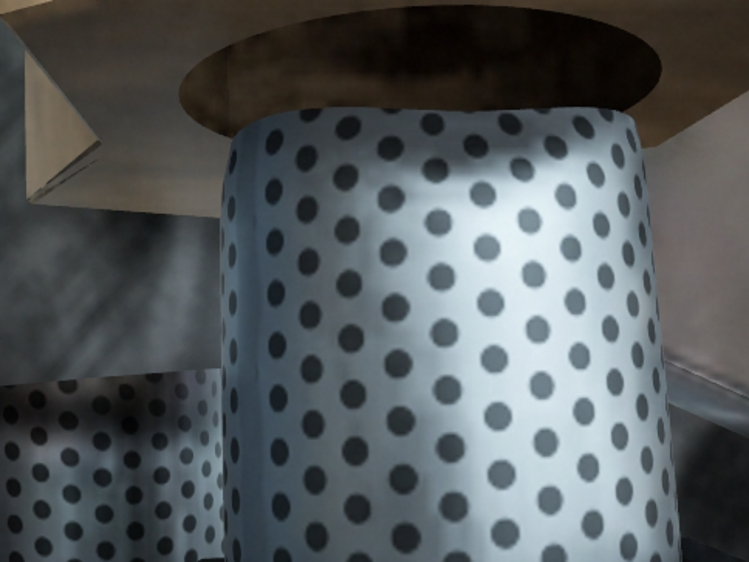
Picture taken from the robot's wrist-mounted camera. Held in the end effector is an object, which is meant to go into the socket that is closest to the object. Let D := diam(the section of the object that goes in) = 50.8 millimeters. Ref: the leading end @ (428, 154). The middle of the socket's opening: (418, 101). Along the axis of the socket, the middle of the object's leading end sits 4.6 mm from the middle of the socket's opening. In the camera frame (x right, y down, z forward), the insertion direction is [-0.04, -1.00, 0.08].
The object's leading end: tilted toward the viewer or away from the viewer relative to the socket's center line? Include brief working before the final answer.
If it were straight, the object would be seen about 76° from end-on
It's seen about 75° from end-on
Its rear end leans 76 - 75 = 1° toward the viewer, so its leading end points away from the viewer
Final answer: away
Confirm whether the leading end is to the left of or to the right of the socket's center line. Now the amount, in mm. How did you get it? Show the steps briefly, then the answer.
Leading end at (428, 154), socket at (418, 101)
Gap along the axis ≈ 4.6 mm
Pushed straight in, it lands at (426, 117)
Its miss has a component of 7.2 px to the right
Scale that way ≈ 8.5 px/mm
Offset = 7.2 / 8.5 = 0.8 mm
Final answer: 0.8 mm right
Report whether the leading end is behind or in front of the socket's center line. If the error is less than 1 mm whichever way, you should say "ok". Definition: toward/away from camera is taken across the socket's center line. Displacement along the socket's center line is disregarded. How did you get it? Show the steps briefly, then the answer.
Leading end at (428, 154), socket at (418, 101)
Gap along the axis ≈ 4.6 mm
Pushed straight in, it lands at (426, 117)
Its miss has a component of 16.8 px away from the viewer
Scale that way ≈ 2.47 px/mm
Offset = 16.8 / 2.47 = 6.8 mm
Final answer: behind
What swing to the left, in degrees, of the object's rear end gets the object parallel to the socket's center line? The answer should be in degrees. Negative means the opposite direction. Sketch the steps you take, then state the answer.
Leading end at (428, 154)
30 mm back along its center line: (441, 403)
If it were straight, that would be at (440, 403)
The difference has a component of 1.1 px to the right
At about 8.49 px/mm, that's 1.1 / 8.49 = 0.1 mm
Its rear end leans asin(0.1 / 30) = 0° that way
Final answer: 0
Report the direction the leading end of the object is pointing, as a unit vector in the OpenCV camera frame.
[-0.05, -0.99, 0.11]
